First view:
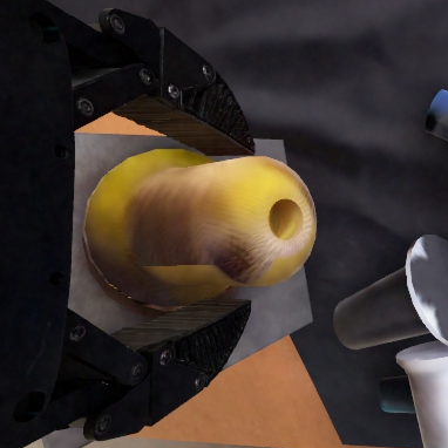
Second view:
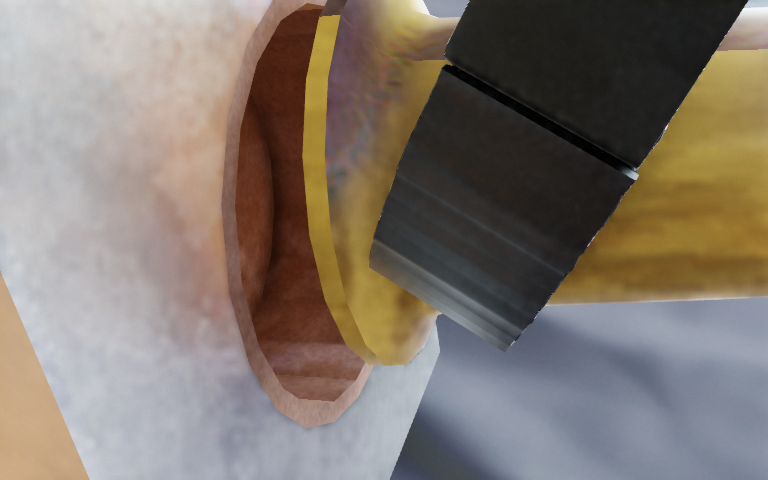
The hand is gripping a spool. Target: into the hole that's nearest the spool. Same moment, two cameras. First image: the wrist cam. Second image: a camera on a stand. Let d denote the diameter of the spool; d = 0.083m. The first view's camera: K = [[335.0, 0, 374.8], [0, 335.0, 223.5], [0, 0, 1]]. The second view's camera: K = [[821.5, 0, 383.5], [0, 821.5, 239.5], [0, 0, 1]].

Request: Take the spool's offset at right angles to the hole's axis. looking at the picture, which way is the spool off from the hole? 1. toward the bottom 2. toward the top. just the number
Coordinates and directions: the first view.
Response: 2
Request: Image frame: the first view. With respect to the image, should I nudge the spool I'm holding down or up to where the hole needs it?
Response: down
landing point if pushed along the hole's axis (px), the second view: [337, 169]
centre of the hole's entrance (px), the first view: [187, 236]
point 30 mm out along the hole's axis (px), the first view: [213, 235]
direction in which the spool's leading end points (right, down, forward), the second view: [-0.94, 0.01, 0.34]
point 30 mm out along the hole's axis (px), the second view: [469, 205]
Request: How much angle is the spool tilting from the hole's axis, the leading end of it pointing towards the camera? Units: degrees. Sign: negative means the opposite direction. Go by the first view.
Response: -1
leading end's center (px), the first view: [183, 227]
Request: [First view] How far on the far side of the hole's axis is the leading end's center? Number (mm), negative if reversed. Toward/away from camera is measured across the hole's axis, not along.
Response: -6.8
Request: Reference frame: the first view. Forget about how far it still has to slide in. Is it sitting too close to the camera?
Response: Yes
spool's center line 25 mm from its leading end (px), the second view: [502, 163]
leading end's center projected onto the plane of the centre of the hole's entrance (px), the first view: [173, 228]
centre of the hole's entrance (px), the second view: [333, 206]
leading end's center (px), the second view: [386, 168]
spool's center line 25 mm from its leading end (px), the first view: [204, 225]
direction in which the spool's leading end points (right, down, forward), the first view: [-0.79, 0.04, 0.61]
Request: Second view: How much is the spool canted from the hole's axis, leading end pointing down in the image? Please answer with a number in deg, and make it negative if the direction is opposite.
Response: 1
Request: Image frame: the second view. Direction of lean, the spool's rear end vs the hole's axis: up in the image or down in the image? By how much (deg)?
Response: 1° up
